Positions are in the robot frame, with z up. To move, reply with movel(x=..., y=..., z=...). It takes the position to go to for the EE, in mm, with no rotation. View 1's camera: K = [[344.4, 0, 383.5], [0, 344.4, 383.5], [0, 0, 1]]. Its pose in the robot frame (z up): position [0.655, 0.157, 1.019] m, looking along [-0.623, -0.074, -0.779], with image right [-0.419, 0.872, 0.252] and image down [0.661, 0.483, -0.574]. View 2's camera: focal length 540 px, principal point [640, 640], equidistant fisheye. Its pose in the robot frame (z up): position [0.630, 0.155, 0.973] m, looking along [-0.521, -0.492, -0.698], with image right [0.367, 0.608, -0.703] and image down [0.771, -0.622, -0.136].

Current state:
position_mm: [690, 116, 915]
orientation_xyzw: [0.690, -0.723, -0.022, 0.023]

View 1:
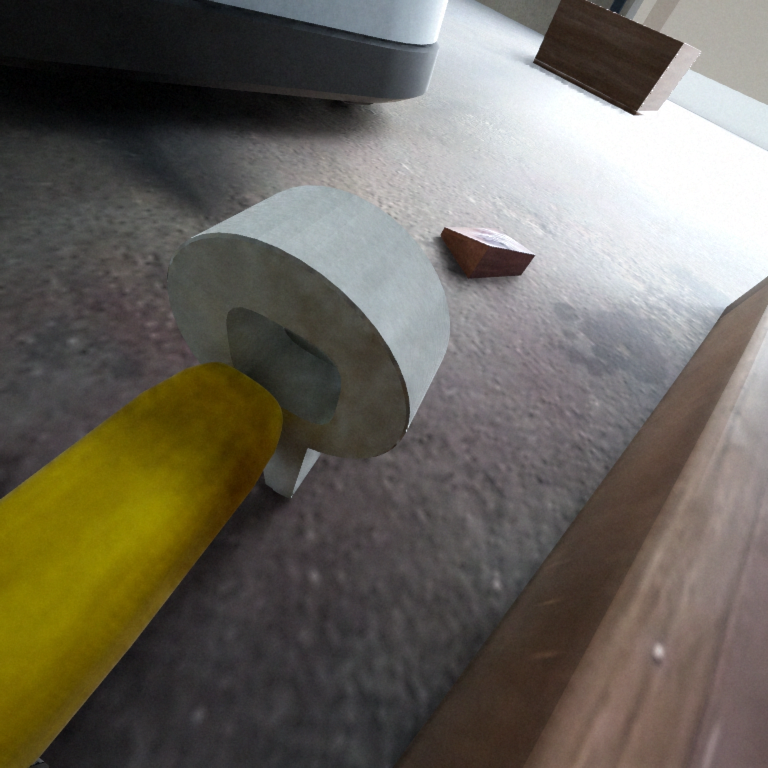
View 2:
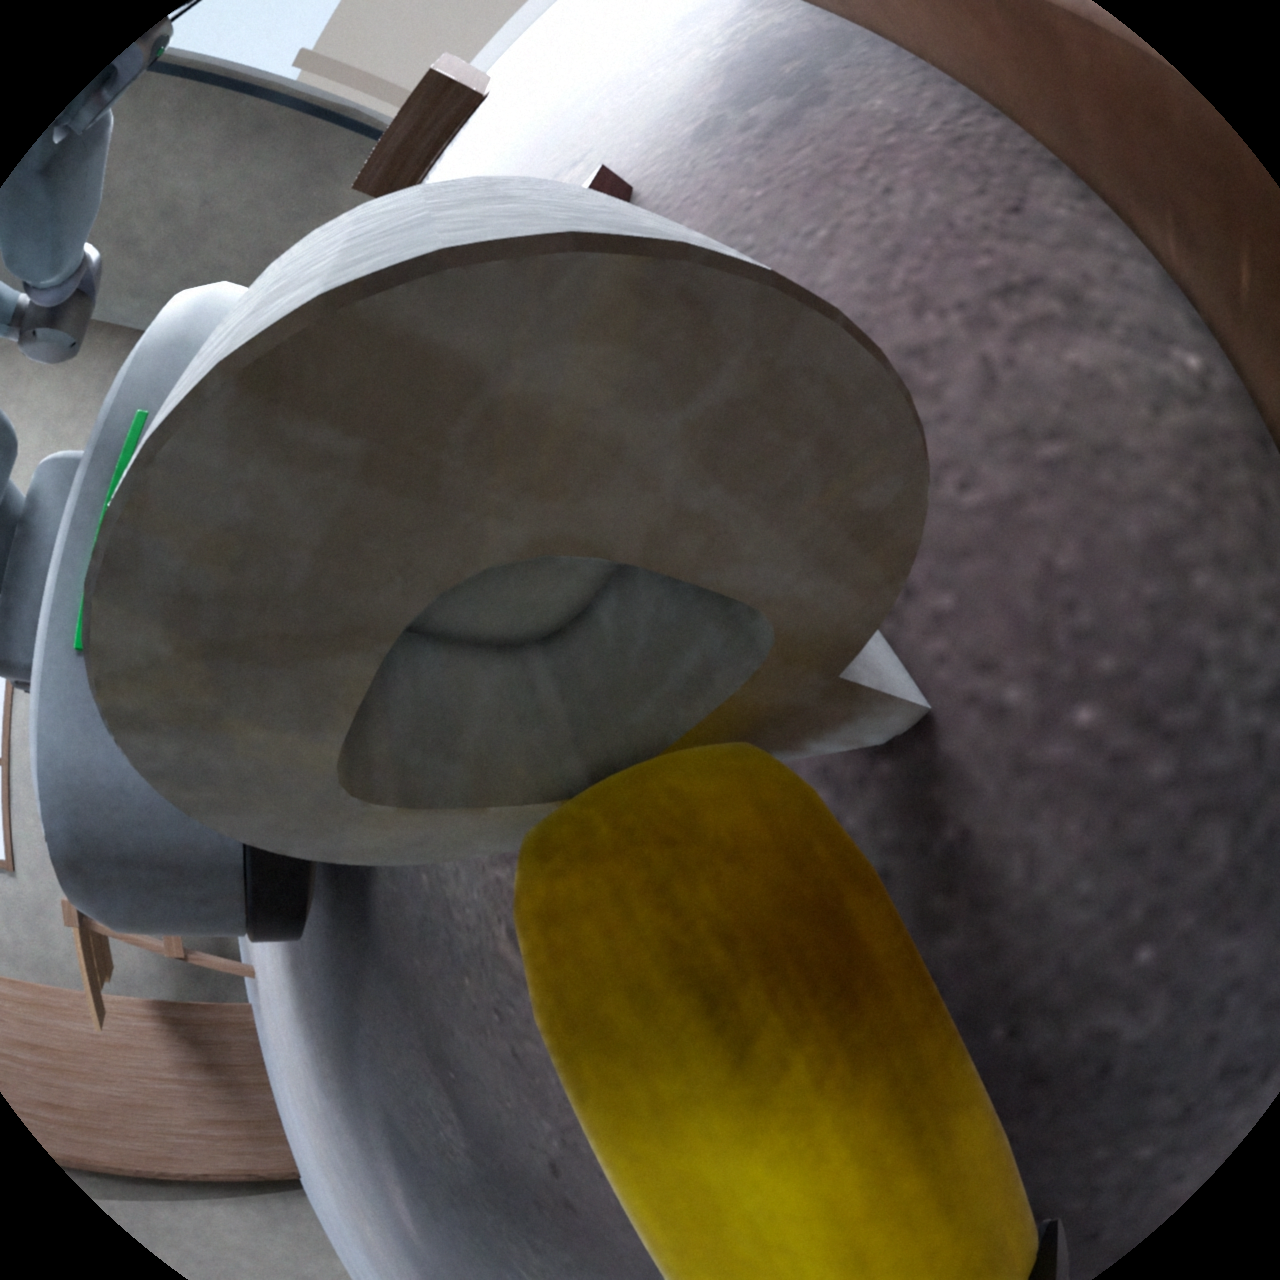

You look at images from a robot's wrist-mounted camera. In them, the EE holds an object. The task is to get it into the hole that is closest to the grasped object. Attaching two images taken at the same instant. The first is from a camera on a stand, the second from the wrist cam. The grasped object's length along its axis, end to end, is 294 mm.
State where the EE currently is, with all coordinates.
[690, 116, 915]
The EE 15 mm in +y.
movel(x=690, y=131, z=915)
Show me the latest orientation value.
[0.690, -0.723, -0.022, 0.023]
